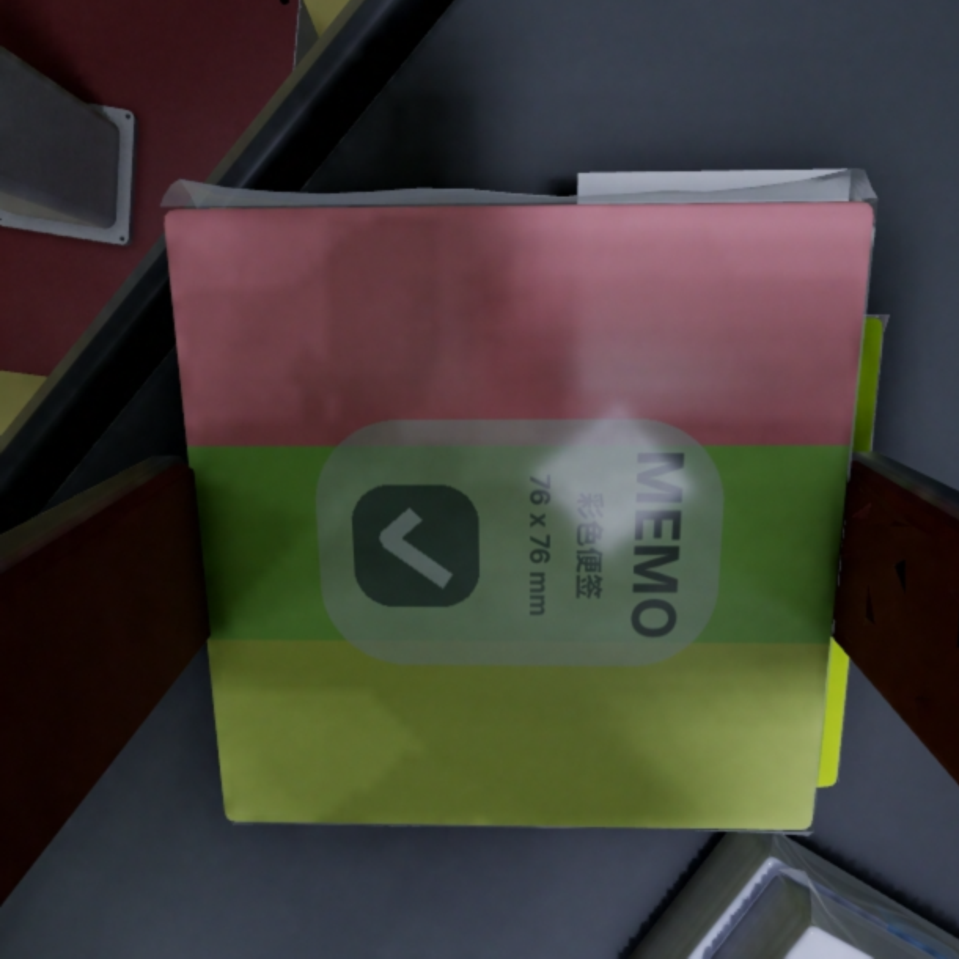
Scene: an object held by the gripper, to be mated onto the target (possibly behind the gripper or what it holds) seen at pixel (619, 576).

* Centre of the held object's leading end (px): (520, 526)
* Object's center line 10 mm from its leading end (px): (520, 551)
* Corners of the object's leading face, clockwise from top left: (200, 179), (848, 171), (788, 818), (257, 810)
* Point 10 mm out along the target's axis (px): (640, 603)
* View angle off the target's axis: 26°
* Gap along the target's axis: 6.5 mm
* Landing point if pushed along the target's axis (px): (514, 514)
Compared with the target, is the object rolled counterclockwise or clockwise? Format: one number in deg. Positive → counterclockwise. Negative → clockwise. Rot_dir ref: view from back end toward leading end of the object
0
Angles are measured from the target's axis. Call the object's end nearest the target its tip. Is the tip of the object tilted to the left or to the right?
The tip is tilted to the right.
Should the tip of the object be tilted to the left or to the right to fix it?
The tip should be tilted to the left.
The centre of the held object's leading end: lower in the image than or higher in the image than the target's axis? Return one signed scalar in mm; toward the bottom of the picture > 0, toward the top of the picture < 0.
-10.2
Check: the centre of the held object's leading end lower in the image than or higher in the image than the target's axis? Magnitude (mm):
Higher, 10.2 mm
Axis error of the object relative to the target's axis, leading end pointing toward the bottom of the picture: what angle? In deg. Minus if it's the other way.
-1
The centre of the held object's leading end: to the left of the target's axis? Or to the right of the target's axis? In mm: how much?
Left, 16.1 mm
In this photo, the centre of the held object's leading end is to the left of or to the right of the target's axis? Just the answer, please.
Left
